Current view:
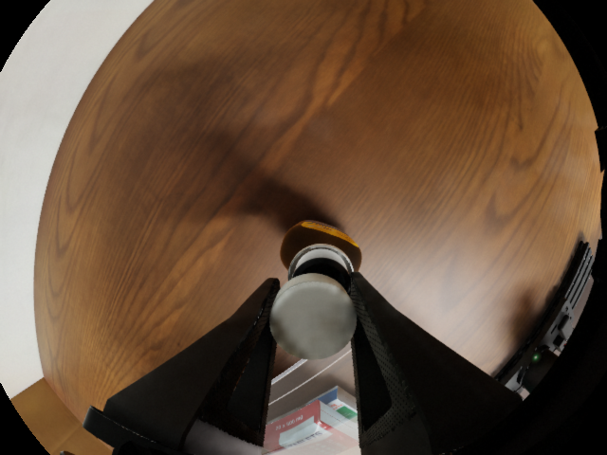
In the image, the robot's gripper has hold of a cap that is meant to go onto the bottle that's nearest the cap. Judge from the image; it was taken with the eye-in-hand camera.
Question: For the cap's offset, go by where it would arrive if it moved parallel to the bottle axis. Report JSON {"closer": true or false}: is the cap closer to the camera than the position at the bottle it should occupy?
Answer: {"closer": false}
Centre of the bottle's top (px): (321, 287)
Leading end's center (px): (312, 311)
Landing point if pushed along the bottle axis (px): (312, 306)
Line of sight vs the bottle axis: 20°
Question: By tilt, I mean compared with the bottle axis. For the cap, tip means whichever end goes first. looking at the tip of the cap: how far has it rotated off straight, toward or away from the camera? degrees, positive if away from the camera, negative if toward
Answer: +8°
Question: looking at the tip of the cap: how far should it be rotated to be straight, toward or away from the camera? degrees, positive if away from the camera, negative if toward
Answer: -8°
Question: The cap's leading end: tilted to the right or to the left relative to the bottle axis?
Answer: Left
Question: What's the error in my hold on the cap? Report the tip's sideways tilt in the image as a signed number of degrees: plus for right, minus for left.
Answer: -4°
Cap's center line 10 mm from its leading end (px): (313, 319)
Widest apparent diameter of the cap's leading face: 78 px
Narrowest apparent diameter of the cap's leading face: 72 px
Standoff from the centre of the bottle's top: 4.7 mm
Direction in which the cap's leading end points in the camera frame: [0.01, 0.04, 1.00]
